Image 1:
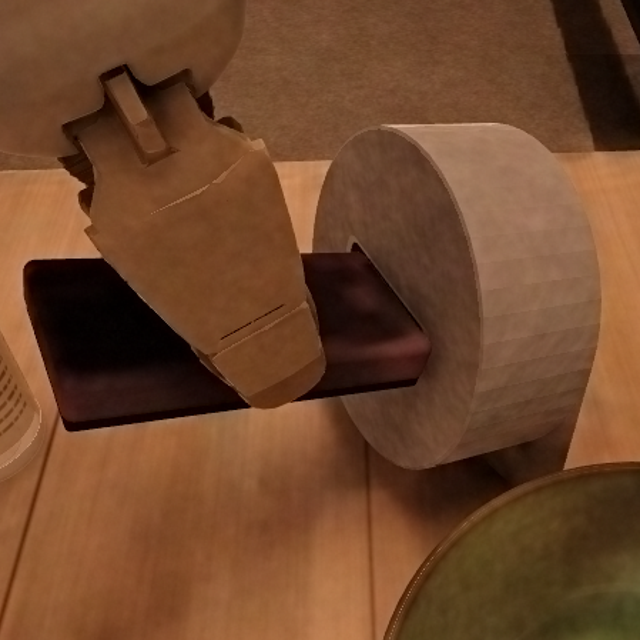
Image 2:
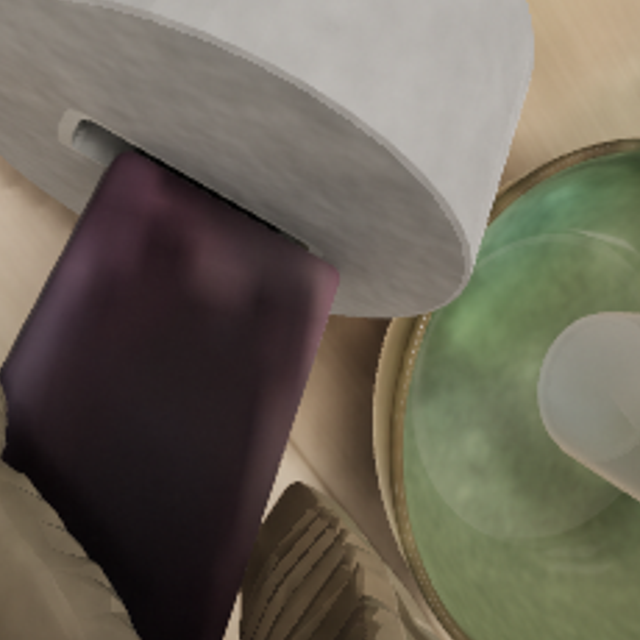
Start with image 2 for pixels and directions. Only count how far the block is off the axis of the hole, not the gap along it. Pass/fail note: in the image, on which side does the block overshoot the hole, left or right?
Right
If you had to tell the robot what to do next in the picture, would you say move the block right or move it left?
I'd say move it left.
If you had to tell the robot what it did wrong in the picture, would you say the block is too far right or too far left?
I'd say it's too far right.
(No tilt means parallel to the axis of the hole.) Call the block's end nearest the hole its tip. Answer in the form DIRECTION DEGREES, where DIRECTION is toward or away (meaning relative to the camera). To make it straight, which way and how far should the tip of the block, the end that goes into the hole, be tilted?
toward 5
